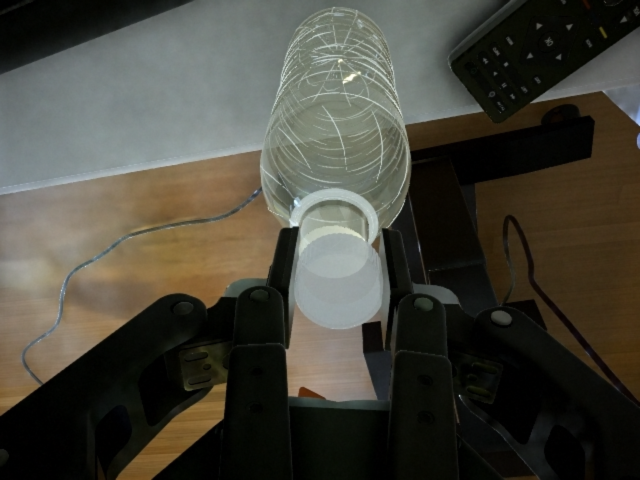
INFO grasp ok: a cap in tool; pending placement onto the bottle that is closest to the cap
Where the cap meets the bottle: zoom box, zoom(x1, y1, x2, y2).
zoom(290, 180, 430, 320)
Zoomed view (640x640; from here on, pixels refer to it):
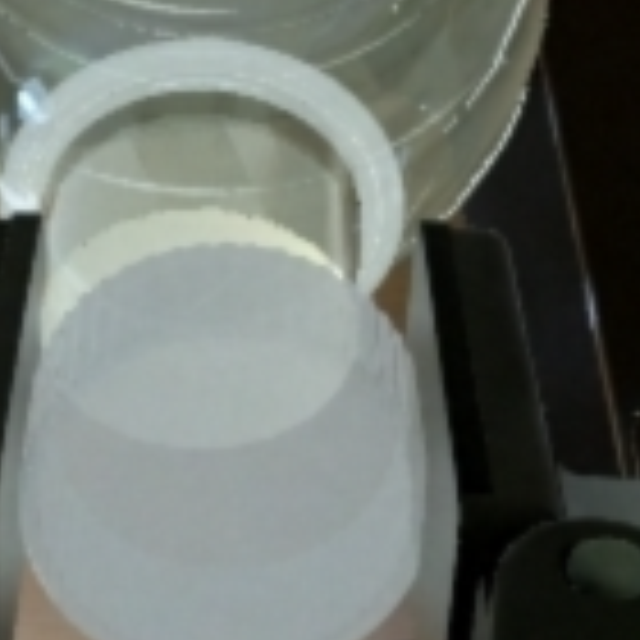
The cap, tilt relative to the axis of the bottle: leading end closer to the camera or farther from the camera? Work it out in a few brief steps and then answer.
If it were straight, the cap would be seen about 44° from end-on
It's seen about 28° from end-on
Its tail end leans 44 - 28 = 16° closer to the camera, so its leading end points farther from the camera
So: Farther
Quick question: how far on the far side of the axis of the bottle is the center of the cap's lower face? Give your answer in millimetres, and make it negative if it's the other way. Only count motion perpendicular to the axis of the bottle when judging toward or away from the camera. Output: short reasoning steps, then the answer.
Leading end at (225, 421), bottle at (197, 334)
Gap along the axis ≈ 4.8 mm
Pushed straight on, it lands at (225, 377)
Its miss has a component of 42.1 px farther from the camera
Scale that way ≈ 9.94 px/mm
Offset = 42.1 / 9.94 = 4.2 mm
So: +4.2
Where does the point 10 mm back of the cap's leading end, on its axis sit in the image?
(225, 490)
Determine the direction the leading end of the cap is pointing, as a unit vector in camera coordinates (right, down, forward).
[0.04, -0.42, 0.91]
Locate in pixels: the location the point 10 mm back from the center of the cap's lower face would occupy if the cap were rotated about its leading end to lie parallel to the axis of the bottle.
(224, 520)
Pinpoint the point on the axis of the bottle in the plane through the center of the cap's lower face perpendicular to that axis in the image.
(196, 378)
